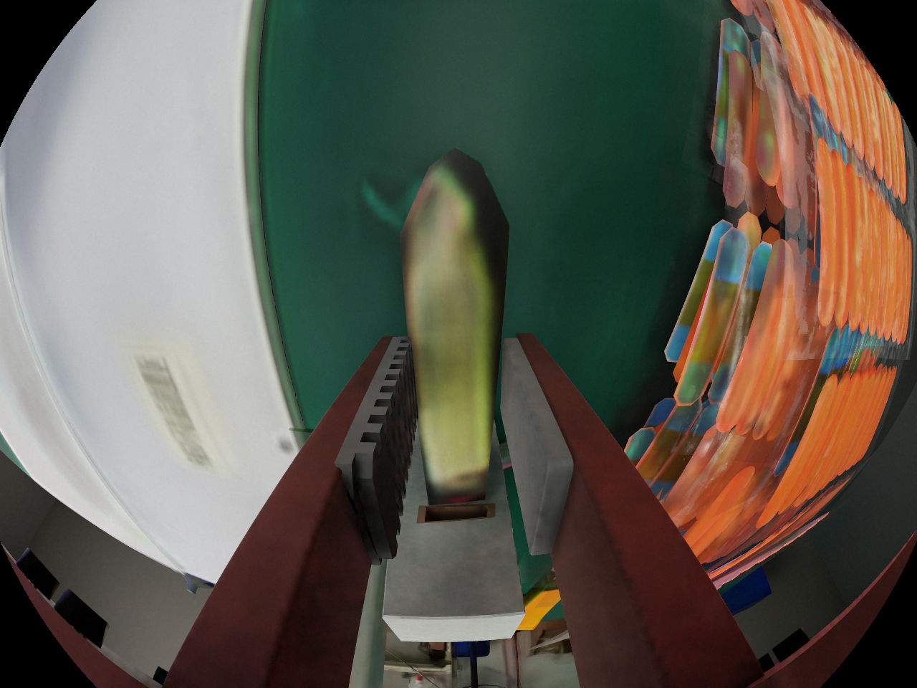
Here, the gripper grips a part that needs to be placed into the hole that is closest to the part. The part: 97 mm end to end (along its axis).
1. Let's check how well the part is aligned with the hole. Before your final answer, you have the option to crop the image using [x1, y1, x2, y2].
[280, 260, 560, 540]
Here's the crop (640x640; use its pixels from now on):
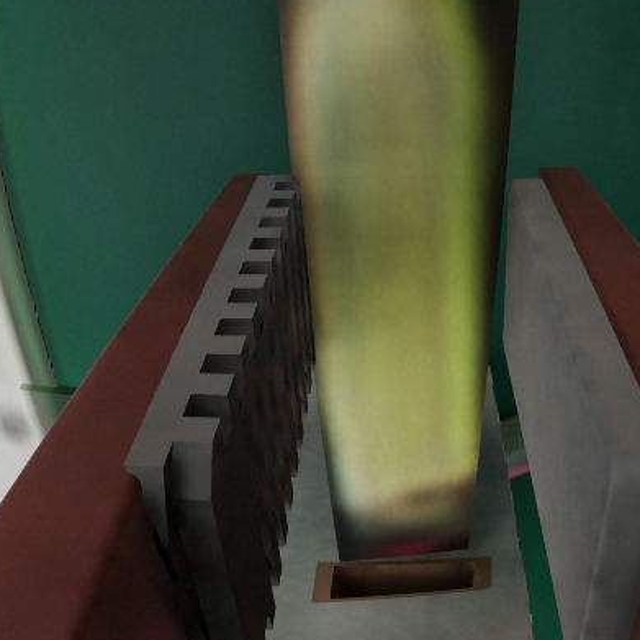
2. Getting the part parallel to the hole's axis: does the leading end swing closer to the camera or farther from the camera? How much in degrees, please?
1° closer
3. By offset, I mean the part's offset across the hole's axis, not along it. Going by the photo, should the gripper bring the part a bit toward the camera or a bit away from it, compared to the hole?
A bit toward the camera, 5.3 mm.
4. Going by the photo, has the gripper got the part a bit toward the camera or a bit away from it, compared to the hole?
A bit away from the camera, 5.3 mm.
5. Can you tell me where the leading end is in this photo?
[405, 547]
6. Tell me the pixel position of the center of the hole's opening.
[403, 580]
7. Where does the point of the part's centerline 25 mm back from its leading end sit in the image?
[401, 429]
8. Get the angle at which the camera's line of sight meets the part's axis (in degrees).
34
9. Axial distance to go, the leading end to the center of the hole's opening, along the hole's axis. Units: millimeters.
0.6 mm
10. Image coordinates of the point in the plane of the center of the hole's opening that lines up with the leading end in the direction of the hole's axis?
[405, 549]
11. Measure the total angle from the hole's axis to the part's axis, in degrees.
1
